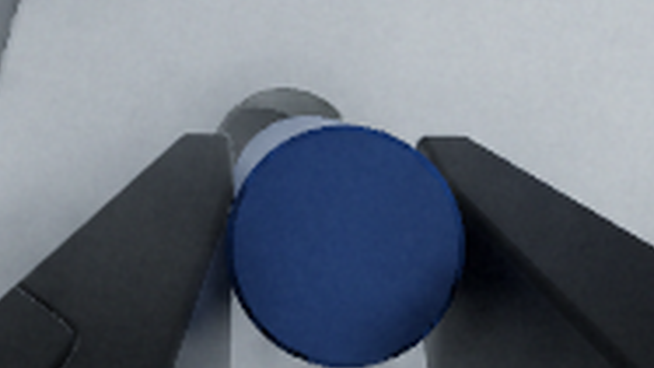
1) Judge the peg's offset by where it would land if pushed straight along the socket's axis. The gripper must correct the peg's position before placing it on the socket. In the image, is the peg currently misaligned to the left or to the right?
To the right
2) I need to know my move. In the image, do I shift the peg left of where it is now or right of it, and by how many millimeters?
Left of it, 1.2 mm
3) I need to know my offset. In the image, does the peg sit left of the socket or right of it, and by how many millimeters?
Right of it, 1.2 mm
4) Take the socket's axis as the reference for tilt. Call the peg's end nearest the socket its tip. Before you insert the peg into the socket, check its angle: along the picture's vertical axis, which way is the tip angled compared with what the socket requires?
Up
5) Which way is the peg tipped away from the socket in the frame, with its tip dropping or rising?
rising
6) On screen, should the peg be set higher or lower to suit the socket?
higher
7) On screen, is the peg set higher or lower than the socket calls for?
lower
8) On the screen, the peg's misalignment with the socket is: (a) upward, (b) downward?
(b) downward
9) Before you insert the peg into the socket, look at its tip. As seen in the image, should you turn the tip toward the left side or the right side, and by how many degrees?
The left side, 11.3 degrees
